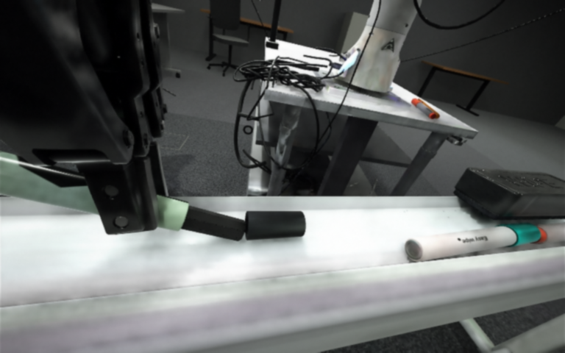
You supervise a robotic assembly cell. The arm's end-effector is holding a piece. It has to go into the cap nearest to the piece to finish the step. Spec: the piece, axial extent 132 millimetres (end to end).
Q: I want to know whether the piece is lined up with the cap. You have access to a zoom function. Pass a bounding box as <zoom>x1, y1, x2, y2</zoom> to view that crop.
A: <zoom>150, 170, 260, 280</zoom>
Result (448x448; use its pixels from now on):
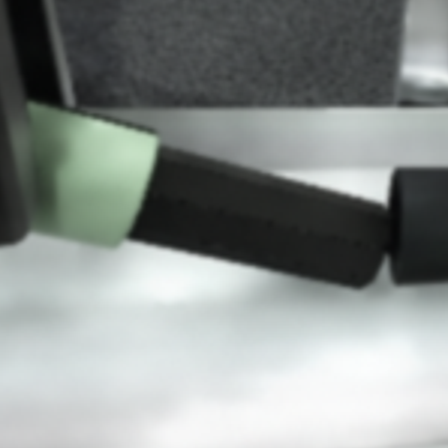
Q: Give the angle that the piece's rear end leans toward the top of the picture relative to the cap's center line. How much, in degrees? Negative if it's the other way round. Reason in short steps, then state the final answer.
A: Leading end at (372, 246)
30 mm back along its center line: (184, 201)
If it were straight, that would be at (171, 254)
The difference has a component of 52.0 px toward the top of the picture
At about 6.87 px/mm, that's 52.0 / 6.87 = 7.6 mm
Its rear end leans asin(7.6 / 30) = 15° that way, so its leading end points toward the bottom of the picture
So: 15
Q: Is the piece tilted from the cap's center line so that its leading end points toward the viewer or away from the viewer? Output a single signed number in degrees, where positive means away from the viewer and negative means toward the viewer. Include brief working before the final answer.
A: If it were straight, the piece would be seen about 84° from end-on
It's seen about 69° from end-on
Its rear end leans 84 - 69 = 15° toward the viewer, so its leading end points away from the viewer
So: 15
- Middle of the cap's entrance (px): (393, 225)
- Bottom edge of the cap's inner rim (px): (393, 274)
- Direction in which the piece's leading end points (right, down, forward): [0.83, 0.33, 0.46]
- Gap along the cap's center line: 3.3 mm
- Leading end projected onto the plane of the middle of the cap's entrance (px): (392, 245)
